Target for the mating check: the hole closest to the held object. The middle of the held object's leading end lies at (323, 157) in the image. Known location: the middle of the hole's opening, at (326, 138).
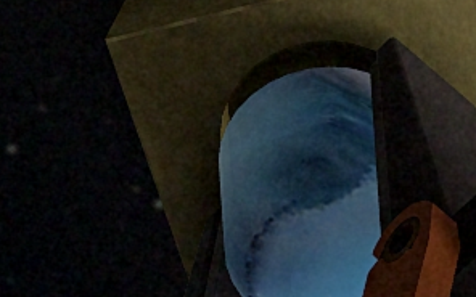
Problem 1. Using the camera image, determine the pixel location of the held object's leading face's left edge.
(218, 166)

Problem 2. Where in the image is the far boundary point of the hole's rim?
(328, 230)

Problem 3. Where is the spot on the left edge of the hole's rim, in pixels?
(220, 141)

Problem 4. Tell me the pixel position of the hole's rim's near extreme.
(323, 40)

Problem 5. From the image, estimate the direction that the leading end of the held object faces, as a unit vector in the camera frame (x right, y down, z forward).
[-0.10, -0.44, 0.89]

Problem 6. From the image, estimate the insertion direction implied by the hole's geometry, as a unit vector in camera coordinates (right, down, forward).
[0.01, -0.33, 0.94]

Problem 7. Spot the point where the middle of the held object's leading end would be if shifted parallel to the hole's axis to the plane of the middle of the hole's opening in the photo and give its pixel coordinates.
(323, 138)

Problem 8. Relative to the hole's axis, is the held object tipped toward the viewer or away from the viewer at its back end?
away

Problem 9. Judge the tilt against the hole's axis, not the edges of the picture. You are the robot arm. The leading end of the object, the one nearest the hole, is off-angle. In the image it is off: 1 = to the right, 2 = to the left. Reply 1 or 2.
2

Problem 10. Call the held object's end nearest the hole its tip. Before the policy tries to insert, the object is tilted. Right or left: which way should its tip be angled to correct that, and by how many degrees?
Right, 6 degrees

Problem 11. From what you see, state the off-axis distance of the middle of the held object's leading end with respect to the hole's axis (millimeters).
0.6
